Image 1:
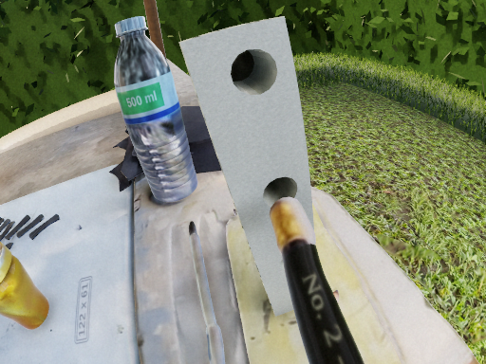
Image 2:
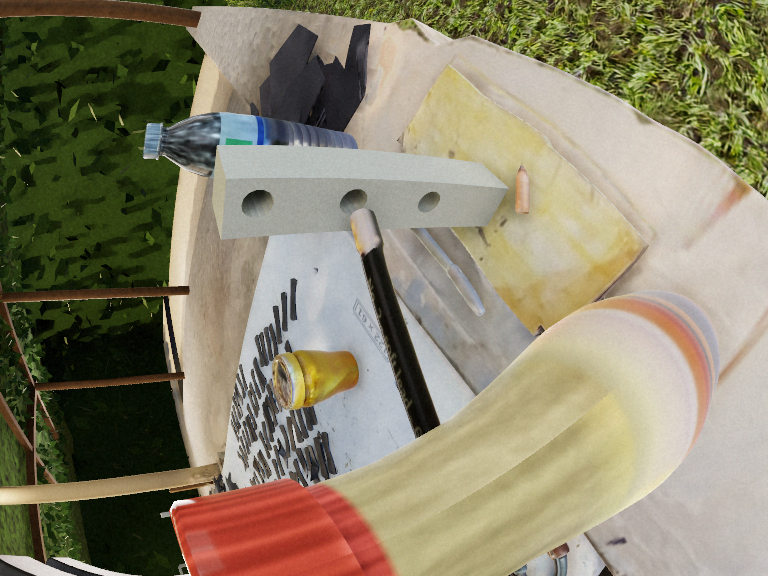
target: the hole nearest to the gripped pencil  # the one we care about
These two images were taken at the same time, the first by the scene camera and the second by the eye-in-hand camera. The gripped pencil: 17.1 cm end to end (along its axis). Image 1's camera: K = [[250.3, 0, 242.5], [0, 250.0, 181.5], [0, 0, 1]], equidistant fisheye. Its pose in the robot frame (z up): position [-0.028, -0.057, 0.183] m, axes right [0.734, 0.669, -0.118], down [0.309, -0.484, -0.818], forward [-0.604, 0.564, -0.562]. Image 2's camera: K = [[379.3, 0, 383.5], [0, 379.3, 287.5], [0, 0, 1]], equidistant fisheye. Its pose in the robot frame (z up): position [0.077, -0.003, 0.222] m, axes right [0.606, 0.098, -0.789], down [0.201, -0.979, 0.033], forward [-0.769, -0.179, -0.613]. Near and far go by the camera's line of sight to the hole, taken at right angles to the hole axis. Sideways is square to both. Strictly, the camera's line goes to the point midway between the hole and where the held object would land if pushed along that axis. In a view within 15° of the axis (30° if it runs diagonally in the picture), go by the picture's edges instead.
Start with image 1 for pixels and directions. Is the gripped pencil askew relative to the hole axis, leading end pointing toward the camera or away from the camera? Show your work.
If it were straight, the gripped pencil would be seen about 46° from end-on
It's seen about 34° from end-on
Its tail end leans 46 - 34 = 12° toward the camera, so its leading end points away from the camera
So: Away
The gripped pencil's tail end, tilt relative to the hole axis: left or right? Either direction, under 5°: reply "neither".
neither
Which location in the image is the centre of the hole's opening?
[280, 192]
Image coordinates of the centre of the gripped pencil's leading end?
[285, 211]
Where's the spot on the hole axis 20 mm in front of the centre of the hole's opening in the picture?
[302, 227]
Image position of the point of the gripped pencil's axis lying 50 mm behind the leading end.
[337, 336]
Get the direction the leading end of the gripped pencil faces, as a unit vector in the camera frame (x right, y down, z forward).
[-0.08, -0.42, 0.91]
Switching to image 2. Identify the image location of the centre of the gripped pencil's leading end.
[362, 216]
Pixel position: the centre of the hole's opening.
[353, 201]
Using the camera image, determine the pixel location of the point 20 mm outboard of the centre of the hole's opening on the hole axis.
[372, 227]
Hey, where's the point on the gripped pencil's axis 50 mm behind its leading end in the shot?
[391, 308]
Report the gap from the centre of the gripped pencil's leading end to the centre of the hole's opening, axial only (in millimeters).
9.4 mm
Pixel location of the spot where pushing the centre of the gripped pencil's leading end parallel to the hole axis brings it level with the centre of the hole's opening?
[353, 204]
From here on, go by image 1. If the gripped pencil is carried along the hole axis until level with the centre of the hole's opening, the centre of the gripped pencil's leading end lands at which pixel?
[276, 195]
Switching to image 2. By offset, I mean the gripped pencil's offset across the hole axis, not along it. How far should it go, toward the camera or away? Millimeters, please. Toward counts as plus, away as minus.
+1.8 mm
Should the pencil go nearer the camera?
Yes
